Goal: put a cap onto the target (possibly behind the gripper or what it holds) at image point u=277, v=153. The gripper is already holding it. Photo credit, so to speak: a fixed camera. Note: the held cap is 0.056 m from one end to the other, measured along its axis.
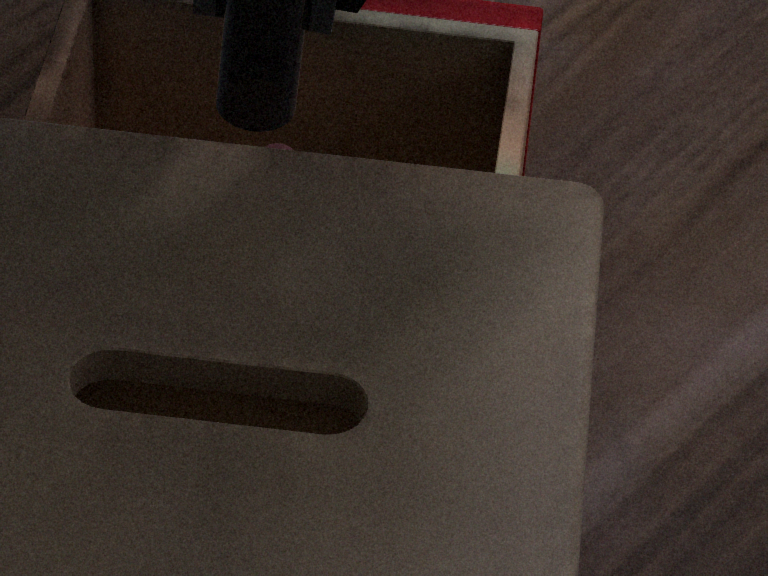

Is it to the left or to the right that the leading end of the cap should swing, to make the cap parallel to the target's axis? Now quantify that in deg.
3° right

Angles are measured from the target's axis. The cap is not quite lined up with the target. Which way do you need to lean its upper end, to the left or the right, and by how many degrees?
To the left, 3°

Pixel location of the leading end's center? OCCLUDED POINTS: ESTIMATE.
[255, 104]

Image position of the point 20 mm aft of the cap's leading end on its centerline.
[262, 38]

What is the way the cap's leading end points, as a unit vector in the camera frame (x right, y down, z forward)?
[-0.11, 0.70, 0.71]

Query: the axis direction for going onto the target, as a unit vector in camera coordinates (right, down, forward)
[-0.06, 0.71, 0.70]

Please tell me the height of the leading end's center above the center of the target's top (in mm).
15.2

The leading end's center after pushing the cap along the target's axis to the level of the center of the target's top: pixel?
[254, 153]

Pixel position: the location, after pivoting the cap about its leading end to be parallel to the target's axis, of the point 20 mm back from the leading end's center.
[257, 37]
